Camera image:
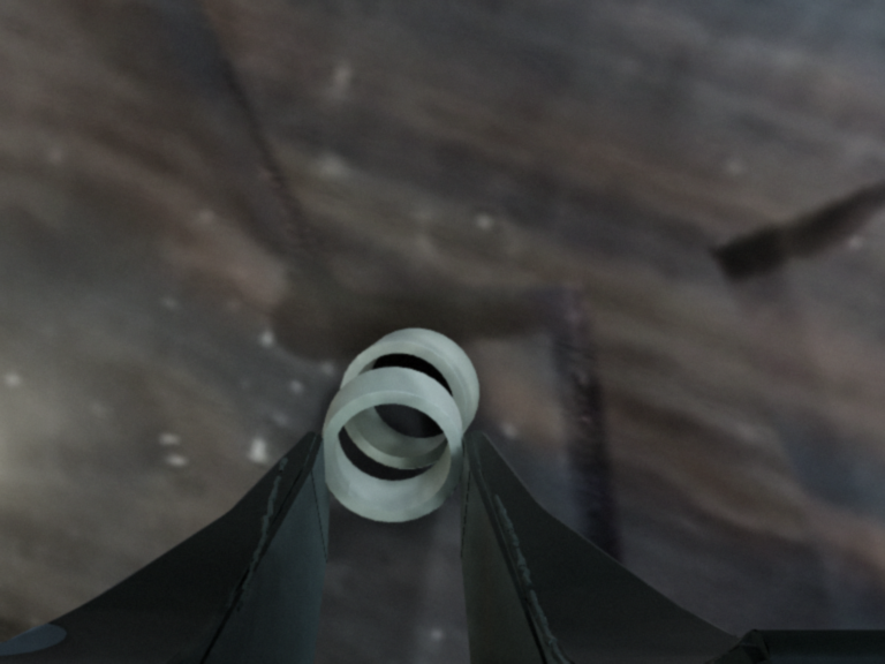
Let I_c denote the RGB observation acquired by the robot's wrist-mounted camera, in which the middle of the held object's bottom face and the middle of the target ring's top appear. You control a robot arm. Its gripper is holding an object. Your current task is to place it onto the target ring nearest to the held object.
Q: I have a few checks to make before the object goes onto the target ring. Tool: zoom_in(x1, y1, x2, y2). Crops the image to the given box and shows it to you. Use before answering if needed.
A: zoom_in(240, 280, 540, 580)
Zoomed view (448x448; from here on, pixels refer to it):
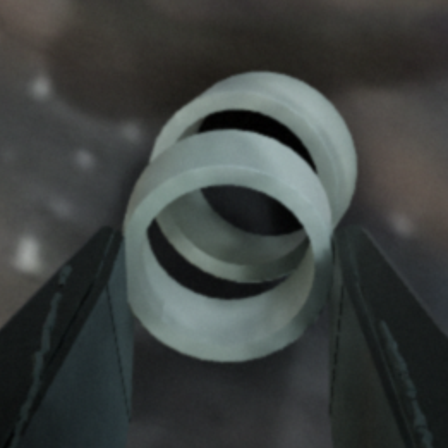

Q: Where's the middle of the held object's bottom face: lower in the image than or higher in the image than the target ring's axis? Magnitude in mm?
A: lower, 2.5 mm

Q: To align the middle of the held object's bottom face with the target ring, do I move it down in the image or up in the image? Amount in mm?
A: up, 2.5 mm

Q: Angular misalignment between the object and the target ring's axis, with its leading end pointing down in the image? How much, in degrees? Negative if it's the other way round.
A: -7

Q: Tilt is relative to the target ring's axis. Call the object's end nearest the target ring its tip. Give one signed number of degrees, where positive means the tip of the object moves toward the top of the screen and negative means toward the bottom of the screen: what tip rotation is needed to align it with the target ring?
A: -7

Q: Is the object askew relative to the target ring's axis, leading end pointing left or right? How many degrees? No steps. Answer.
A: left, 14°

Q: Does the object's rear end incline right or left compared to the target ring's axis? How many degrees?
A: right, 14°

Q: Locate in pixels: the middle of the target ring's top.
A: x=241, y=188

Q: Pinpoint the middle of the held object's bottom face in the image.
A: x=229, y=224

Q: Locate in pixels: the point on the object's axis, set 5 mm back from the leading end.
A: x=227, y=245

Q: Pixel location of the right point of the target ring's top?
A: x=339, y=194

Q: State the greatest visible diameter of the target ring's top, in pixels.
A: 199 px

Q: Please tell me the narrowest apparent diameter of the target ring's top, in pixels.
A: 185 px

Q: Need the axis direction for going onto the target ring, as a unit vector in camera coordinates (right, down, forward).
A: [0.22, -0.19, 0.96]

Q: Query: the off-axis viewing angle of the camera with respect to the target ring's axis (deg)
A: 22°

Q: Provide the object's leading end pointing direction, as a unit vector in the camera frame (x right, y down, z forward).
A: [-0.02, -0.32, 0.95]

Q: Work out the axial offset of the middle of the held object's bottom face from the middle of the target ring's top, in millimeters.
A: 5.1 mm

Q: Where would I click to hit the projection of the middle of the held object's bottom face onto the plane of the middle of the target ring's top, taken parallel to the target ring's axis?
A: x=242, y=210

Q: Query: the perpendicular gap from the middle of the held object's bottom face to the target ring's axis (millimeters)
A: 2.5 mm
